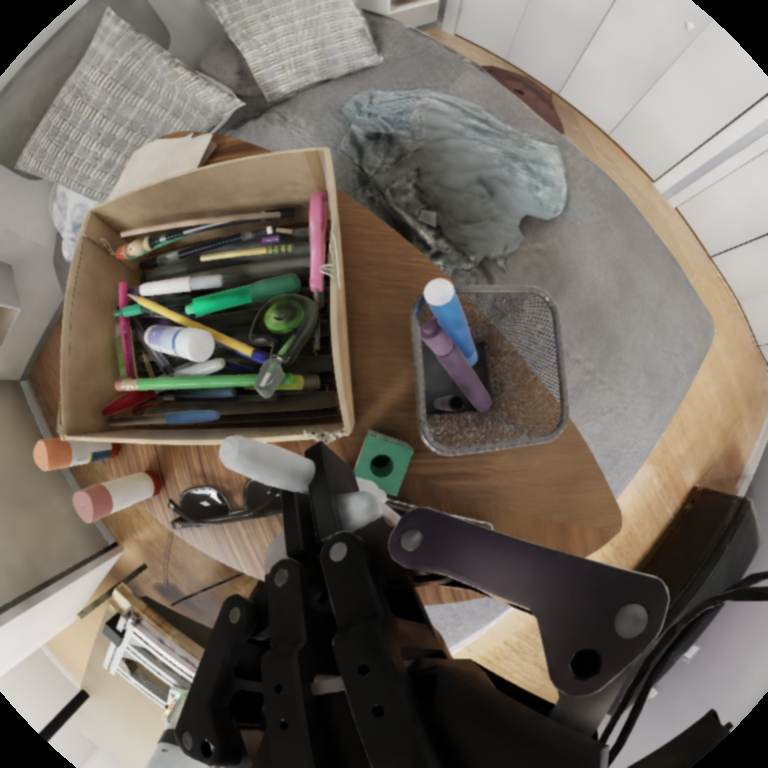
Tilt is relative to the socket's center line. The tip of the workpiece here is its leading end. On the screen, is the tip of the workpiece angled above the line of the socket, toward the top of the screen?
No
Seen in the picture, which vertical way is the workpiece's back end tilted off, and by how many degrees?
Up, 20.1°
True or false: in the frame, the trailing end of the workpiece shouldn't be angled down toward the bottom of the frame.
False
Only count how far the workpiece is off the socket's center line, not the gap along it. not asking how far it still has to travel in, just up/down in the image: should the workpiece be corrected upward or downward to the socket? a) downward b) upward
b
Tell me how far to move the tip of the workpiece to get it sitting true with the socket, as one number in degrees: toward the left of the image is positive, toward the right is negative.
22.8°
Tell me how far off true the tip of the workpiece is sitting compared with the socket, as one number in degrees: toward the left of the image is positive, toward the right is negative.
-22.8°
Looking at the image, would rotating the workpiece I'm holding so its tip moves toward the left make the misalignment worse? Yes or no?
No
